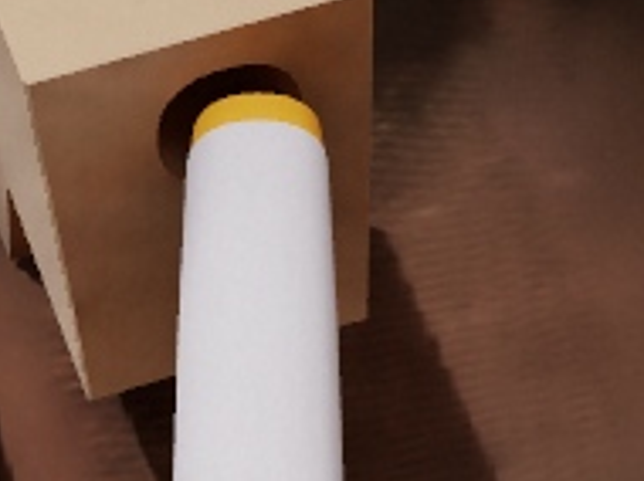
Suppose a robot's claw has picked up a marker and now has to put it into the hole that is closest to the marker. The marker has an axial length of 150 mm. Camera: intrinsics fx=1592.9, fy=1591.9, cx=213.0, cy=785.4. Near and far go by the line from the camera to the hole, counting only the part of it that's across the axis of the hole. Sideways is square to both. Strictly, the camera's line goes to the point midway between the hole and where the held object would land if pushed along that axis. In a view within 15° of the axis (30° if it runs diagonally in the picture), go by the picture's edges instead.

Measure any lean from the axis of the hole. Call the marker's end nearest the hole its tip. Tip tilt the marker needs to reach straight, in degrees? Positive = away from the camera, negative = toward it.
-7.8°
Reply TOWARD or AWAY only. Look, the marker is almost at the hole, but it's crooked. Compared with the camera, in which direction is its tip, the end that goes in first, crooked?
AWAY
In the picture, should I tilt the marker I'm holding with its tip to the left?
Yes
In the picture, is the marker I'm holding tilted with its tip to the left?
No
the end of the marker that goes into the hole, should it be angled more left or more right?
left
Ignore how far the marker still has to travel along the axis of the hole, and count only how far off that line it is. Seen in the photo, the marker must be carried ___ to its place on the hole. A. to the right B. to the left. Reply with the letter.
B
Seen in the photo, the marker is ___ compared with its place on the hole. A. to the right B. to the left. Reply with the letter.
A
